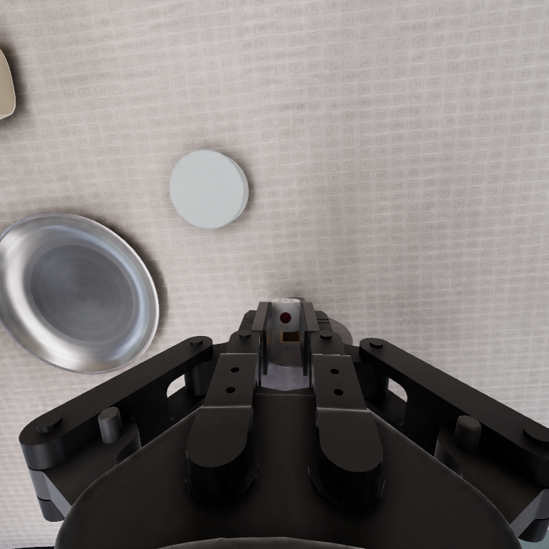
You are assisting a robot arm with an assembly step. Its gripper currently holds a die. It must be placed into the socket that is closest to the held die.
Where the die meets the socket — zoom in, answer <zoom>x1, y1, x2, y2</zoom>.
<zoom>230, 260, 340, 370</zoom>
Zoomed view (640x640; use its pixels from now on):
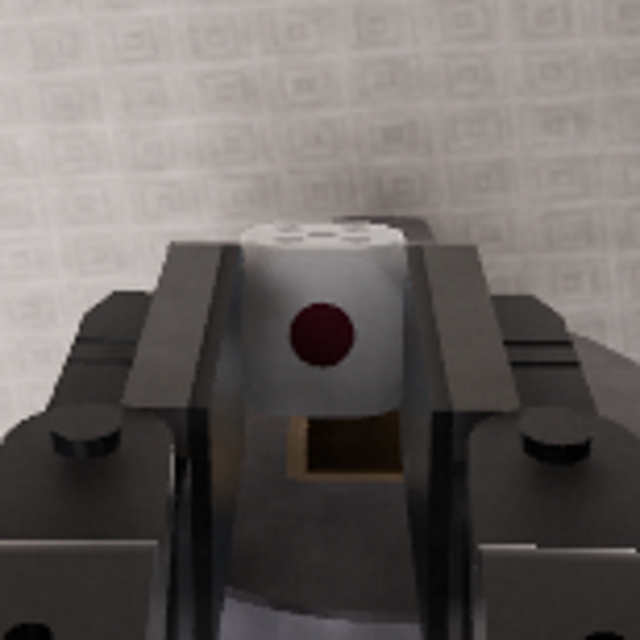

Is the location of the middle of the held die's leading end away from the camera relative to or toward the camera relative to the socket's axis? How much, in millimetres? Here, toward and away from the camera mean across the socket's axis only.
Toward, 8.4 mm

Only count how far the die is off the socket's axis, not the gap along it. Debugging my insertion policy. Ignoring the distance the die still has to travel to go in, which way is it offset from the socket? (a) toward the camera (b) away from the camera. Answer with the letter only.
a

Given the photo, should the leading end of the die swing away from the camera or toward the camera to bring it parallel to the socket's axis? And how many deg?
Away, 12 degrees

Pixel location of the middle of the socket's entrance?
x=390, y=429

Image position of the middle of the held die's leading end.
x=323, y=397

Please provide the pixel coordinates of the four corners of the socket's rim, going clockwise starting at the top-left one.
x=303, y=389, x=473, y=389, x=486, y=474, x=299, y=474

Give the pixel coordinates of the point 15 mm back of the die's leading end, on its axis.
x=322, y=248

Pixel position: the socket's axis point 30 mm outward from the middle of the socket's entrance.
x=390, y=161

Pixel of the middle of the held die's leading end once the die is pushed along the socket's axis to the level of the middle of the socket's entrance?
x=324, y=470

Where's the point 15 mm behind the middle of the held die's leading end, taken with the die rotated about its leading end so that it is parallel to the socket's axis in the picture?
x=321, y=257
